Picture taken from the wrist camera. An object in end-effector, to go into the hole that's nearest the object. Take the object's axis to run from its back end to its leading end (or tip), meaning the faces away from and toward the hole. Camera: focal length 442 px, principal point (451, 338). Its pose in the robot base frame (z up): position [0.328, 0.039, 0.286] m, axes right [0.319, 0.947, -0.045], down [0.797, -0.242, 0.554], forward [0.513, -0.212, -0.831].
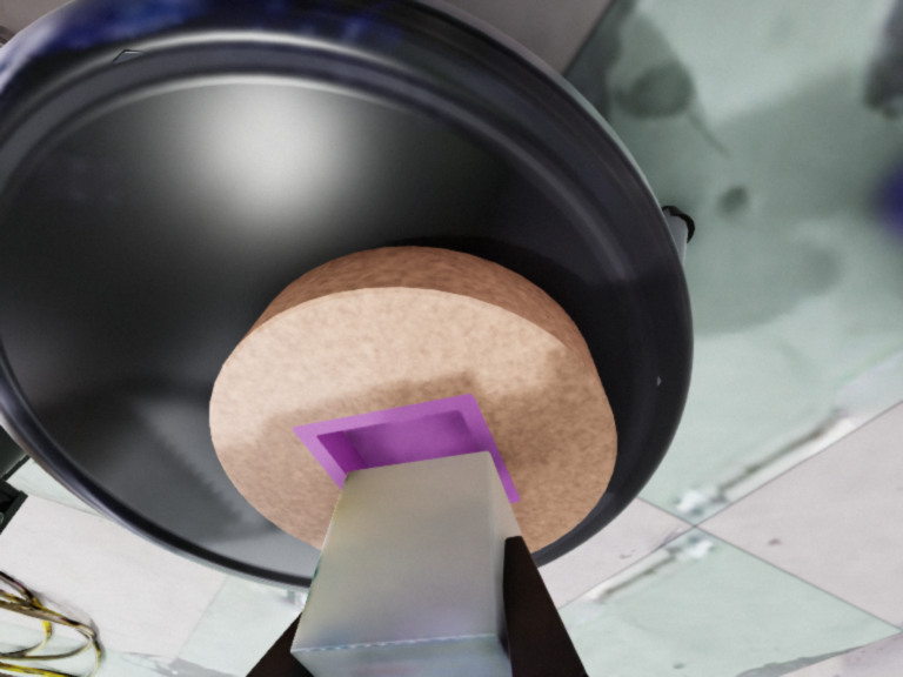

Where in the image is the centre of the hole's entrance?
(412, 466)

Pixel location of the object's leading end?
(437, 503)

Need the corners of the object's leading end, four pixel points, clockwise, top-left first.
(347, 470), (491, 444), (521, 533), (393, 551)

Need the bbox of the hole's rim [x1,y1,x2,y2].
[316, 403, 500, 516]

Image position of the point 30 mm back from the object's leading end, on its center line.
(426, 620)

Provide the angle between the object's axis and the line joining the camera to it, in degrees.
51°

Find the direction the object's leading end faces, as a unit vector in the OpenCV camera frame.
[0.05, -0.50, 0.87]

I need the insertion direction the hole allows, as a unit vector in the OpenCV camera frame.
[0.04, -0.55, 0.83]

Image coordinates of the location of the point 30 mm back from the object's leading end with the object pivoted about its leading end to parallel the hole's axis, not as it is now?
(427, 624)

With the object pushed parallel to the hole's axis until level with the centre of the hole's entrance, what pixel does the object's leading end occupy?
(440, 468)

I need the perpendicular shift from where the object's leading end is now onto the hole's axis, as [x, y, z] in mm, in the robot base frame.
[-3.1, -7.7, 0.0]

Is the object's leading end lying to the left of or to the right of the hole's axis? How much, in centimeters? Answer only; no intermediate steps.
Right, 0.8 cm

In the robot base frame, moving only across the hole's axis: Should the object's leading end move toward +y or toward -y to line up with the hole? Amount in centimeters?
-y, 0.8 cm

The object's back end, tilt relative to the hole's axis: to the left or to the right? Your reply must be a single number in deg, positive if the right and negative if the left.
-1

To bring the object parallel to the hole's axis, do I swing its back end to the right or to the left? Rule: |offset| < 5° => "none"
none

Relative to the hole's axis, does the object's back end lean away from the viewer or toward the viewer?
Toward

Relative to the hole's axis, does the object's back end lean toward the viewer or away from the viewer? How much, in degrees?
Toward, 4°
